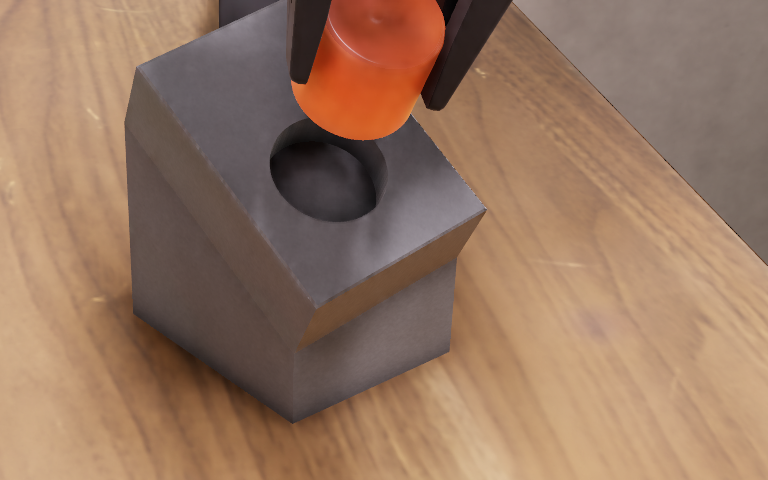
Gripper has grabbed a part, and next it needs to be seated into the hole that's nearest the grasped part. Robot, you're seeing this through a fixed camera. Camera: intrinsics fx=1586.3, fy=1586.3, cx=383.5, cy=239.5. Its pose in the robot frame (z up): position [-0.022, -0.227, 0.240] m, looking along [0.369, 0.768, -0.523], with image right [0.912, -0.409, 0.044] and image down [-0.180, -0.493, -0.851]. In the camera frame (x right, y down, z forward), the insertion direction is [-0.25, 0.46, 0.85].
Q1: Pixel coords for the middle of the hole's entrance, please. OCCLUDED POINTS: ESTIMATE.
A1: (329, 168)

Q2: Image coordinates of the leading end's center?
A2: (352, 86)

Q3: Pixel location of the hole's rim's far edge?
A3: (349, 122)

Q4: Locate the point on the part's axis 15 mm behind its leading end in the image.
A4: (371, 45)

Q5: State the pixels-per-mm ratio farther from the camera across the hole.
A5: 3.6

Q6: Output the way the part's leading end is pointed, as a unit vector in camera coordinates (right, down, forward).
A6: [-0.27, 0.48, 0.83]

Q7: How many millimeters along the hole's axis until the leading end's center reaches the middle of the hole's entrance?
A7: 34.2 mm

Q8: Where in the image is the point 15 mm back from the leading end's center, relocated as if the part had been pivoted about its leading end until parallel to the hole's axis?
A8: (369, 47)

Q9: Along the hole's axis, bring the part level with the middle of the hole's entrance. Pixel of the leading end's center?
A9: (318, 167)

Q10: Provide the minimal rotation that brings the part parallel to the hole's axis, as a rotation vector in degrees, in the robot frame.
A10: [1, -1, -1]

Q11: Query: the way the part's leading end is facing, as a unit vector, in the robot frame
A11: [-0.02, 0.51, -0.86]

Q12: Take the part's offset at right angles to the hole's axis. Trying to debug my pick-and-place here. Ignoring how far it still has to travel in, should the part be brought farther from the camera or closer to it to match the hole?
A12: Farther

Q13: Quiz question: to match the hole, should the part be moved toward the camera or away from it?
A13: Away from it

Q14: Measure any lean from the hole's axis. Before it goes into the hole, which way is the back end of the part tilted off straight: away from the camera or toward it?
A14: The back end is tilted 2° away from the camera.
